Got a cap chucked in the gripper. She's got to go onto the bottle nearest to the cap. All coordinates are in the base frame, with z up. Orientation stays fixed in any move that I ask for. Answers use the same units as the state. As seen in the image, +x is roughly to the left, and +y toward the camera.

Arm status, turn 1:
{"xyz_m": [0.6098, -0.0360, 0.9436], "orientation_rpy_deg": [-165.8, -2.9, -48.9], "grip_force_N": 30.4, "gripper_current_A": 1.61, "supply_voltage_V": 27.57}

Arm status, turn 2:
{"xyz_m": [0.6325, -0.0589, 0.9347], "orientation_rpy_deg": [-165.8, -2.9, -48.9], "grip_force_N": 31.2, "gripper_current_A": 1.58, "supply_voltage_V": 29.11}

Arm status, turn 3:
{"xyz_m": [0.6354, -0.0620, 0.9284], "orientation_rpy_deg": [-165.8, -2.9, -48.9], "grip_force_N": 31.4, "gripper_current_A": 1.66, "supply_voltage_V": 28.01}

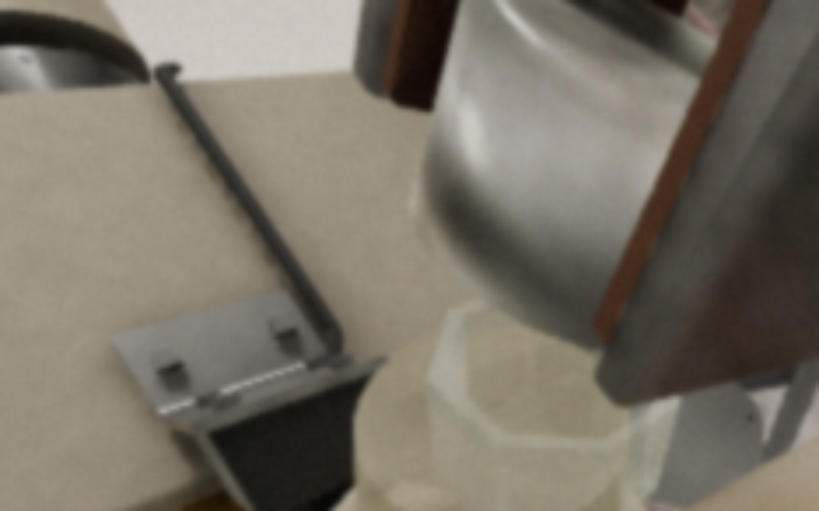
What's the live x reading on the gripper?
0.6354
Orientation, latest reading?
[-165.8, -2.9, -48.9]
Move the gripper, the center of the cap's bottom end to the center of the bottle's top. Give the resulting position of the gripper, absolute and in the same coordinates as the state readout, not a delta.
[0.6363, -0.0576, 0.9176]
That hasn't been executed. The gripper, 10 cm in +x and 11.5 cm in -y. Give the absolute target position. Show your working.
Now at [0.6354, -0.0620, 0.9284]
Move by [0.1000, -0.1150, 0.0000]
x: 0.6354 + 0.1000 = 0.7354
y: -0.0620 - 0.1150 = -0.1770
z: 0.9284 + 0.0000 = 0.9284
Final answer: [0.7354, -0.1770, 0.9284]
